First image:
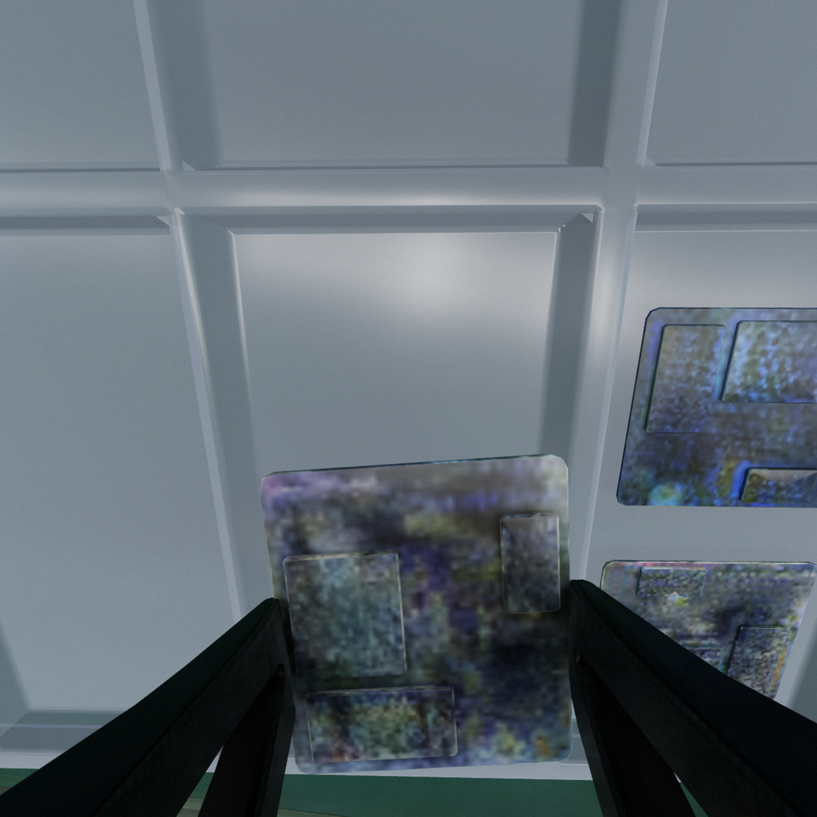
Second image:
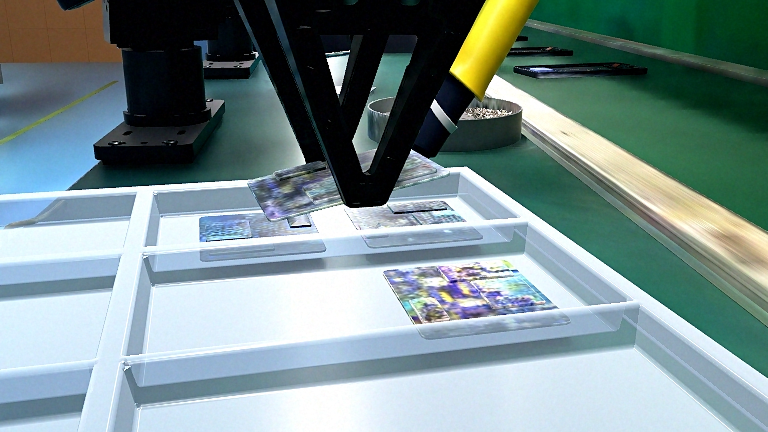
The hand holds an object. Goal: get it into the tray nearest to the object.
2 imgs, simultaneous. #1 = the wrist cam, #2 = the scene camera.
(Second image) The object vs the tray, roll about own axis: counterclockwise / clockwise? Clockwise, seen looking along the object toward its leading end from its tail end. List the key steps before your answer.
Across its leading end, its midline runs from (256, 201) to (424, 158)
Matched to the tray, that would run from (256, 200) to (426, 160)
So it's rolled about 4° counterclockwise
Answer: Counterclockwise
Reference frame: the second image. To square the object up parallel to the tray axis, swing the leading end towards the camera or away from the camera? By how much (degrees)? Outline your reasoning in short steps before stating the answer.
If it were straight, the object would be seen about 75° from end-on
It's seen about 74° from end-on
Its tail end leans 75 - 74 = 1° towards the camera, so its leading end points away from the camera
Answer: Towards, 1°
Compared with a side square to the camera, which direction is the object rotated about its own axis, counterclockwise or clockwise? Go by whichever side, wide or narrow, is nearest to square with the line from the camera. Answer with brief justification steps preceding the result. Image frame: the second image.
Across its leading end, its midline runs from (256, 201) to (424, 158)
Square to the camera, that would run from (256, 196) to (429, 162)
So it's rolled about 12° counterclockwise
Answer: Counterclockwise
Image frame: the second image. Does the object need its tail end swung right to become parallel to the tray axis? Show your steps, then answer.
Leading end at (343, 179)
10 mm back along its center line: (337, 154)
If it were straight, that would be at (342, 153)
The difference has a component of 4.7 px left
At about 2.7 px/mm, that's 4.7 / 2.7 = 1.7 mm
Its tail end leans asin(1.7 / 10) = 10° that way, so its leading end points right
Answer: Yes
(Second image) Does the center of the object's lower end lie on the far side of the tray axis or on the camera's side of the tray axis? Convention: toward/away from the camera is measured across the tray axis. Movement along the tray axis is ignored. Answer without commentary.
Far side
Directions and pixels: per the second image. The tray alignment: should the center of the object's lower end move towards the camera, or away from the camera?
Towards
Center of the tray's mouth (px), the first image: (395, 545)
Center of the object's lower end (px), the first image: (423, 621)
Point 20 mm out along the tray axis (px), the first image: (391, 596)
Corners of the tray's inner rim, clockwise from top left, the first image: (182, 211), (600, 208), (534, 763), (265, 758)
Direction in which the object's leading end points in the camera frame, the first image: [0.01, -0.16, 0.99]
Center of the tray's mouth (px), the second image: (368, 274)
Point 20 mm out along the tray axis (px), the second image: (368, 224)
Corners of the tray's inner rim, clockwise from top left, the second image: (141, 252), (528, 221), (634, 300), (122, 355)
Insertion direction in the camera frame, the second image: [0.00, 0.95, 0.31]
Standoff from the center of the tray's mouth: 36.1 mm
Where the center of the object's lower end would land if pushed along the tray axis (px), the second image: (344, 269)
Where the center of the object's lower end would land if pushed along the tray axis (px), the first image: (422, 521)
